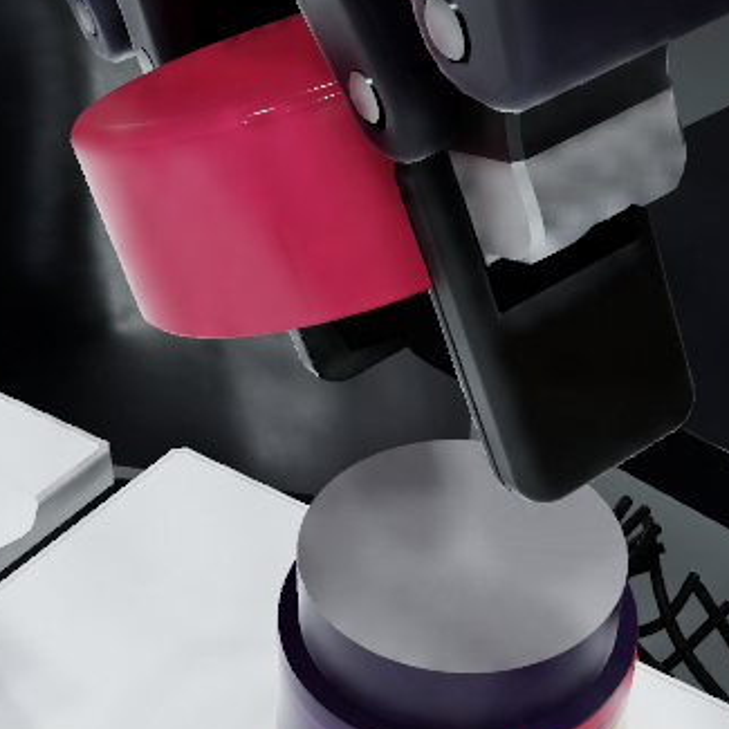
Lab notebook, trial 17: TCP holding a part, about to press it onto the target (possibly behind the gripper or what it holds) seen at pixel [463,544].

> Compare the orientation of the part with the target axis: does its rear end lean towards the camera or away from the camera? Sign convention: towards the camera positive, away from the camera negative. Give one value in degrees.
-12

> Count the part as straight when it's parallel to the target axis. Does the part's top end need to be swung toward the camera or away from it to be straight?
The top end needs to be swung toward the camera.

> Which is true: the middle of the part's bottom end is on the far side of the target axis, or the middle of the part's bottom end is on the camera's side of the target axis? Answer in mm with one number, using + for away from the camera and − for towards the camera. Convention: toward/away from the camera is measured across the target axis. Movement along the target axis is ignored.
3.9

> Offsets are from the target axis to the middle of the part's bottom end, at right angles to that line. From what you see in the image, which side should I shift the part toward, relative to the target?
The right

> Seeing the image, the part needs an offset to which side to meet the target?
The right

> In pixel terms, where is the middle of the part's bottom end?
[364, 230]

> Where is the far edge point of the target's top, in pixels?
[462, 439]

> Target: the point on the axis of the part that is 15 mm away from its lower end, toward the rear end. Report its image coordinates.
[318, 97]

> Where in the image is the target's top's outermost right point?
[628, 549]

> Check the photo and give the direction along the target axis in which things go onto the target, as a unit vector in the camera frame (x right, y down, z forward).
[-0.07, 0.79, 0.61]

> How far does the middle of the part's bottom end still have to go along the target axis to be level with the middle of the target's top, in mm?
43.1 mm

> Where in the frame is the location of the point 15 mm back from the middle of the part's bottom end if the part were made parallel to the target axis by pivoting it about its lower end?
[365, 102]

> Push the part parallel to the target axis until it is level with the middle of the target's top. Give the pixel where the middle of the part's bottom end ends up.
[363, 520]
